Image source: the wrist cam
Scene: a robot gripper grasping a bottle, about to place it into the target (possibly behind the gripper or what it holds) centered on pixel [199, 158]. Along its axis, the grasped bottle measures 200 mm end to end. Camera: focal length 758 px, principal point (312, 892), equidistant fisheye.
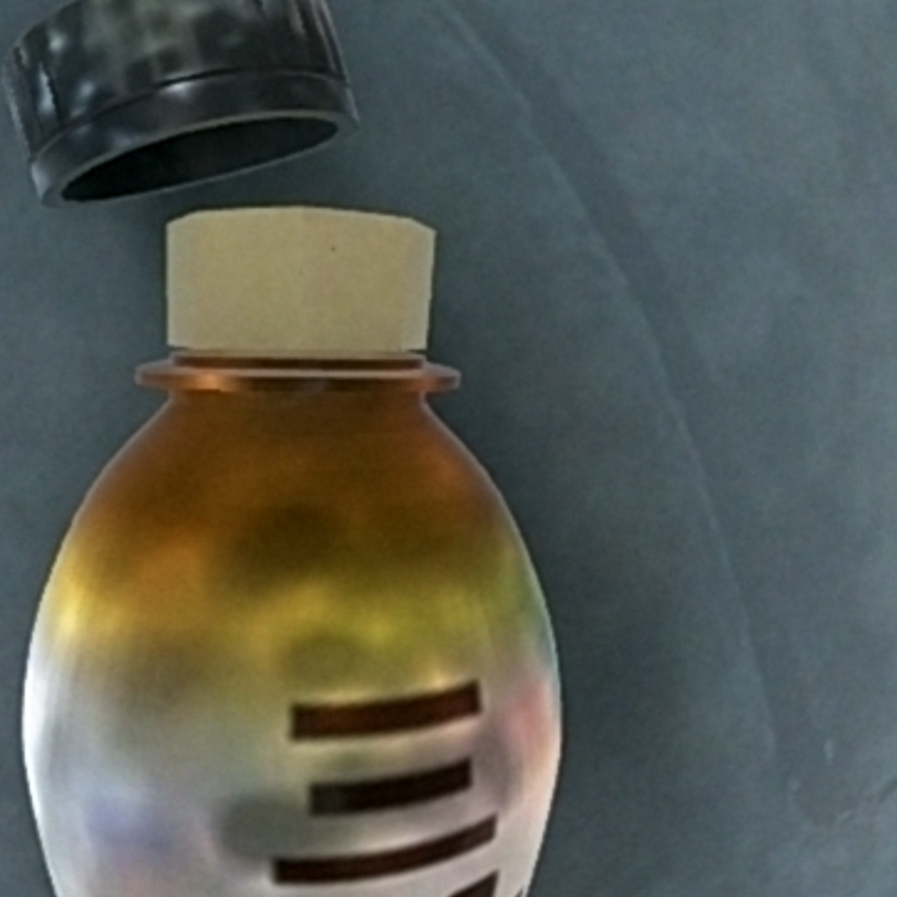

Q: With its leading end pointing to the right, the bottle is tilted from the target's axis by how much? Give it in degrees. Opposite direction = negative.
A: +14

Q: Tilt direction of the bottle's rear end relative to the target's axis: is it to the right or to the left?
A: Left

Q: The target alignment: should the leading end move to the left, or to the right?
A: Left

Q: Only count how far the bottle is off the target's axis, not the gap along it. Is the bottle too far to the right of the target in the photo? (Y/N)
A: Y
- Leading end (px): (301, 220)
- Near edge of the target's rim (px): (182, 131)
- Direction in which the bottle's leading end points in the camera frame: [0.03, -0.71, -0.70]
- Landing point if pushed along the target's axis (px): (281, 139)
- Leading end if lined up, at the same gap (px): (221, 237)
